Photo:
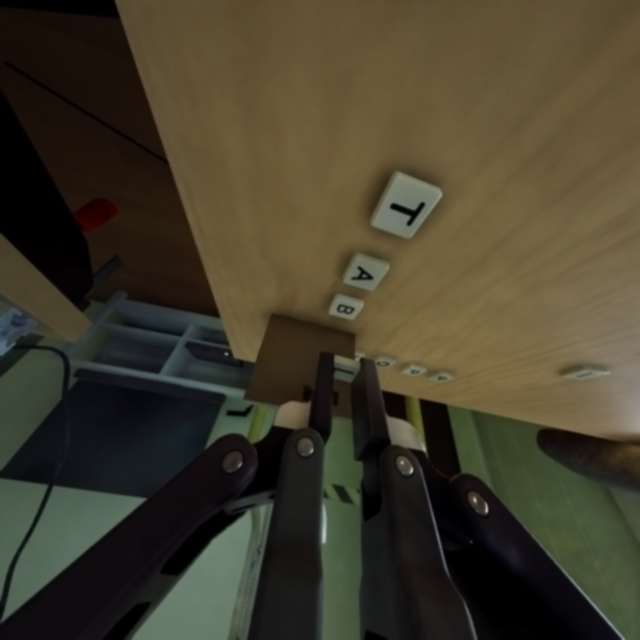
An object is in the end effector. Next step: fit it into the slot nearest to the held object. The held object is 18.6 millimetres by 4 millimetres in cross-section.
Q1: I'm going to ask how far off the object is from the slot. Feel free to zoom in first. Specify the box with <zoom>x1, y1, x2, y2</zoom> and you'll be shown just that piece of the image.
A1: <zoom>280, 340, 380, 440</zoom>
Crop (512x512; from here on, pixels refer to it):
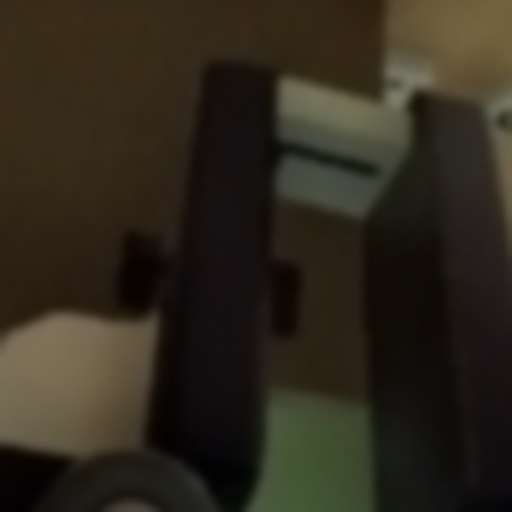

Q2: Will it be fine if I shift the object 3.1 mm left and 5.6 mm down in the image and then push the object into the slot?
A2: No. Swing the object's back end 7° right and 6° down in the image, pivoting on its leading end. Turn it 7° counterclockwise, as seen from its back end. Then make that move, and push it straight in.

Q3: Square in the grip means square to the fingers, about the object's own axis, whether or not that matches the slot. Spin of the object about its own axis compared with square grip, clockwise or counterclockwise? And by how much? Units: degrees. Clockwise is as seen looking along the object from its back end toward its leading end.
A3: Clockwise, 5°
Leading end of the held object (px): (301, 185)
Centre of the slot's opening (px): (210, 284)
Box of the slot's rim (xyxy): [113, 230, 301, 340]
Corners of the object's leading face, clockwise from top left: (222, 146), (386, 191), (382, 225), (215, 179)
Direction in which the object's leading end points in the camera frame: [-0.13, 0.61, 0.78]
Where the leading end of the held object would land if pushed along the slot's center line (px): (233, 240)
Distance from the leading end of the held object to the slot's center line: 6.4 mm
